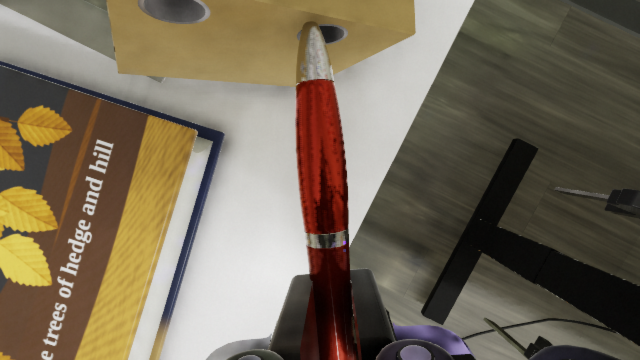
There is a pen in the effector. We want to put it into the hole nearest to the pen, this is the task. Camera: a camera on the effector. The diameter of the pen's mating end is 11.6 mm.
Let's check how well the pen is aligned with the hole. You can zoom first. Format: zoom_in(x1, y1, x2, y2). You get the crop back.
zoom_in(190, 0, 420, 230)
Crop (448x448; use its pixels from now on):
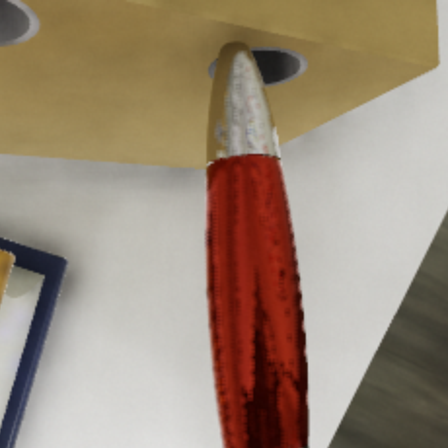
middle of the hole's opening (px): (257, 69)
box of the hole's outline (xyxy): [215, 50, 300, 85]
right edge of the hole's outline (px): (300, 66)
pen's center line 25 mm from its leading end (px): (249, 239)
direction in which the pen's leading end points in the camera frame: [-0.08, -0.99, -0.08]
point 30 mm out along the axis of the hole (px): (270, 275)
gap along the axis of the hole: 0.6 mm
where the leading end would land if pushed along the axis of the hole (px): (234, 42)
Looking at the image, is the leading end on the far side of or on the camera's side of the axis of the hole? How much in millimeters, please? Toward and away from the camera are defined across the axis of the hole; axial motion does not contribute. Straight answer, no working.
9.3 mm to the camera's side
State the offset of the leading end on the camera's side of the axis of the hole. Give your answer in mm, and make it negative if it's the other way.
9.3
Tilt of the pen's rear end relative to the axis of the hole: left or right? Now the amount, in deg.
1° right
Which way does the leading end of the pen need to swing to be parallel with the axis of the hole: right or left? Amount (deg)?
1° right
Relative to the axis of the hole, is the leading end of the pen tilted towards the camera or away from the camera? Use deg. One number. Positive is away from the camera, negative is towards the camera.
-1
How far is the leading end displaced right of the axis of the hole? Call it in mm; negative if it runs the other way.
-3.0
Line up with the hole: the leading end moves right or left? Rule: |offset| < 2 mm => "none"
right
